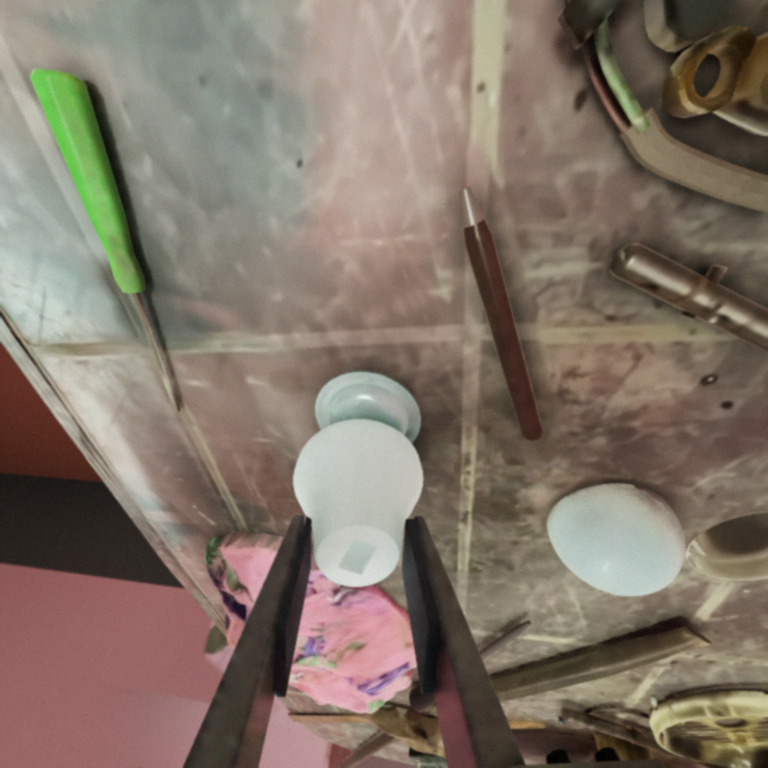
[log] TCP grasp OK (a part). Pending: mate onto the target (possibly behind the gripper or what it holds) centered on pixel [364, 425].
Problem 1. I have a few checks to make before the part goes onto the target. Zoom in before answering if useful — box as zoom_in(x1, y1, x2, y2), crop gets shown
zoom_in(230, 370, 490, 630)
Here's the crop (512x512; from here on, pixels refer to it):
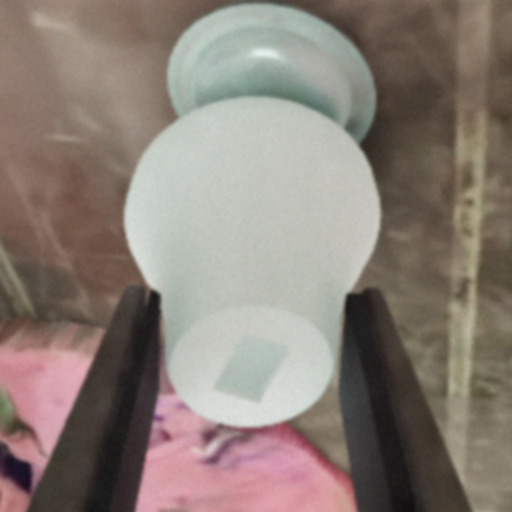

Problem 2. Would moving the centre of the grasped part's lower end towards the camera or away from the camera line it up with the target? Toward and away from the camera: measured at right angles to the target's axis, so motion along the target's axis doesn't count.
towards

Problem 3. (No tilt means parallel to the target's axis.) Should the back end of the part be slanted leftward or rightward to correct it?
It should be slanted leftward.

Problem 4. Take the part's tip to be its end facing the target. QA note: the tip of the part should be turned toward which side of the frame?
Right

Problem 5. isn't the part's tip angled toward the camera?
no

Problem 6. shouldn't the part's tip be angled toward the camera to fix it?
yes
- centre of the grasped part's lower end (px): [254, 202]
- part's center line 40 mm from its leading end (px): [252, 336]
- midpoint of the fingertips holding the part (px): [252, 340]
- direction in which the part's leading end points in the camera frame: [-0.06, -0.36, 0.93]
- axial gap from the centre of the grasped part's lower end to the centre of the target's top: 8.8 mm
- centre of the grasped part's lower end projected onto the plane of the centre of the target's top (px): [261, 175]
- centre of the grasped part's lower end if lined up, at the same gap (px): [258, 135]
